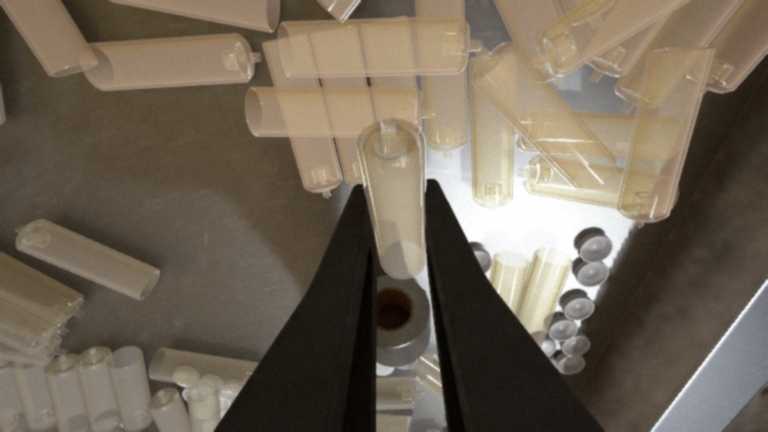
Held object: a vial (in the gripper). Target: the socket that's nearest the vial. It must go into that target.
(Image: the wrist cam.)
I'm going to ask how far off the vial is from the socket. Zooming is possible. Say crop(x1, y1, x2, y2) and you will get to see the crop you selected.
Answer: crop(290, 130, 550, 390)
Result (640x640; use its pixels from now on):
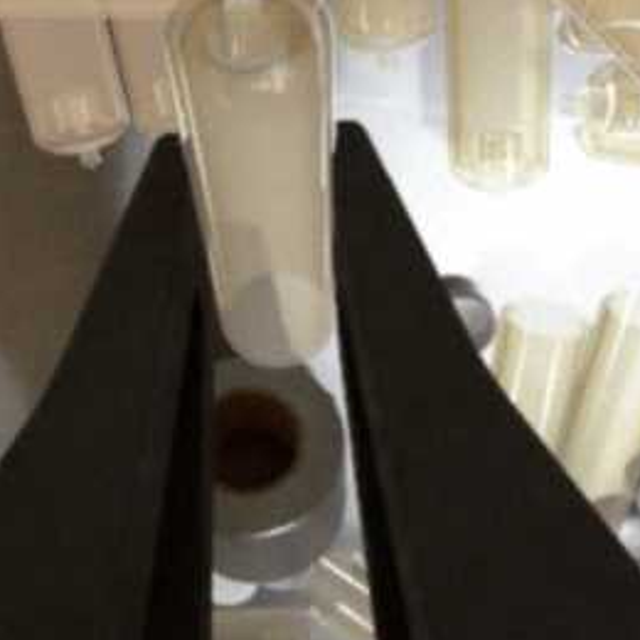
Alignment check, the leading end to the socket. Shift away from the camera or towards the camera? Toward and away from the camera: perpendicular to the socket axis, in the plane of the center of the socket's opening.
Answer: Towards
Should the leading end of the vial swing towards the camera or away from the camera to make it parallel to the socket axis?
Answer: Towards
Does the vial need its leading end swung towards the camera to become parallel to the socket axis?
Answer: Yes
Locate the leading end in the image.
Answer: [278, 316]
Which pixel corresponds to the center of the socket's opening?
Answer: [247, 439]
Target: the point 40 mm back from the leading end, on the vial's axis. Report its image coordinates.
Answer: [253, 100]
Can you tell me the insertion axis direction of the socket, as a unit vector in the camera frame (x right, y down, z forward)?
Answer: [0.10, 0.63, 0.77]
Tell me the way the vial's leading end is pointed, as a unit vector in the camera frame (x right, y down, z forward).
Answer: [0.10, 0.57, 0.81]
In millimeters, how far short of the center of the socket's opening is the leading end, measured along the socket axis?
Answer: 25.8 mm
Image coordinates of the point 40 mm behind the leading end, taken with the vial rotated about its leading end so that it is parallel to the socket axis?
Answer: [251, 77]
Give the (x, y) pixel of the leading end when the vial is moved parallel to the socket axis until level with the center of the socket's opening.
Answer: [289, 411]
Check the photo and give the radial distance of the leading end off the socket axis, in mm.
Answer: 7.5 mm
